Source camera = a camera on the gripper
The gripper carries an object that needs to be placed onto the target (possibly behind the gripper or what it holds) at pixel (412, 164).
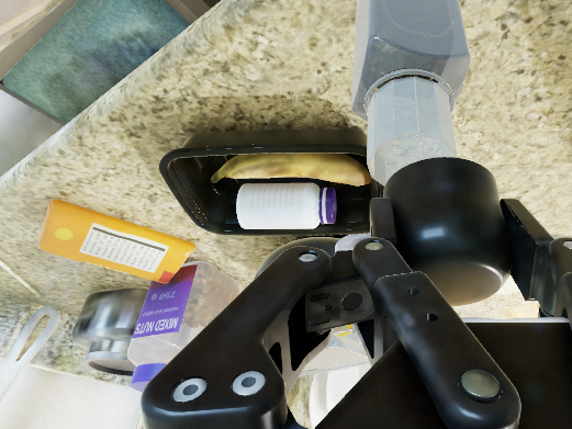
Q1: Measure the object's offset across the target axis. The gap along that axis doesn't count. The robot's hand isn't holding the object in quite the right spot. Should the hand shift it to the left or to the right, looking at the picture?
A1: It should shift it to the left.

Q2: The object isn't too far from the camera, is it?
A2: No, it isn't.

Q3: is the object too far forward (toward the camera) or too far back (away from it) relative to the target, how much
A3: too far forward, 2 mm

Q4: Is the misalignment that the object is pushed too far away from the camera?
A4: No
